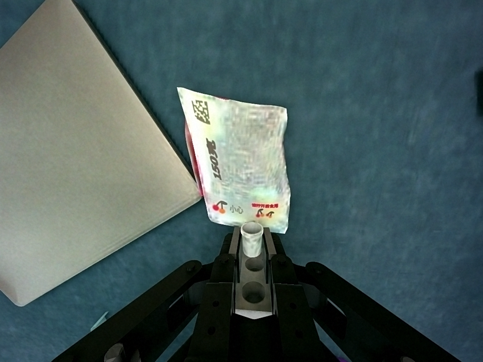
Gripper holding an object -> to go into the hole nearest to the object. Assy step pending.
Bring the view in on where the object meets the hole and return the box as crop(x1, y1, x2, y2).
crop(200, 180, 340, 320)
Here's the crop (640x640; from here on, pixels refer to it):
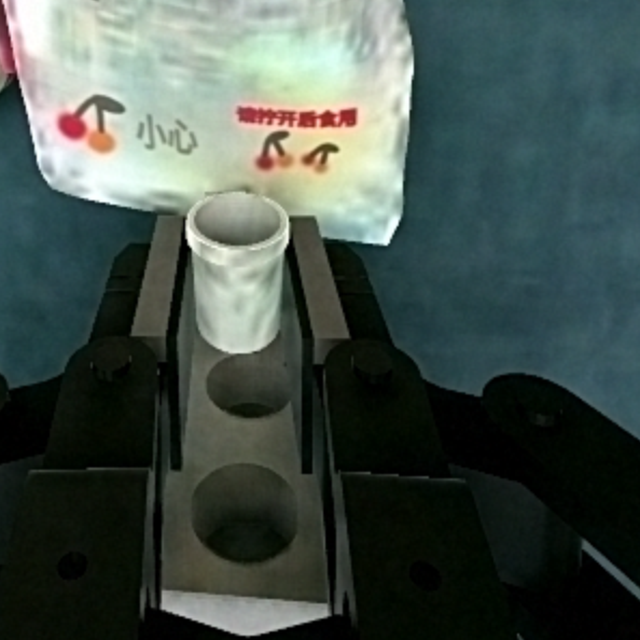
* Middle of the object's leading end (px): (238, 327)
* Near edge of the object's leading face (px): (239, 358)
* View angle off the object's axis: 48.8 deg
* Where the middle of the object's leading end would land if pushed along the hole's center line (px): (242, 465)
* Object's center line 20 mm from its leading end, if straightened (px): (235, 222)

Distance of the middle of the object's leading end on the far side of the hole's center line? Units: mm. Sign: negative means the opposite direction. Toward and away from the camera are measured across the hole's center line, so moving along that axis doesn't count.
9

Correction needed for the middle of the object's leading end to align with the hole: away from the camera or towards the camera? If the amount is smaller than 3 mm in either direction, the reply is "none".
Towards

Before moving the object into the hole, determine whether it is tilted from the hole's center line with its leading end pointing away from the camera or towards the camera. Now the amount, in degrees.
Away, 4.9 deg
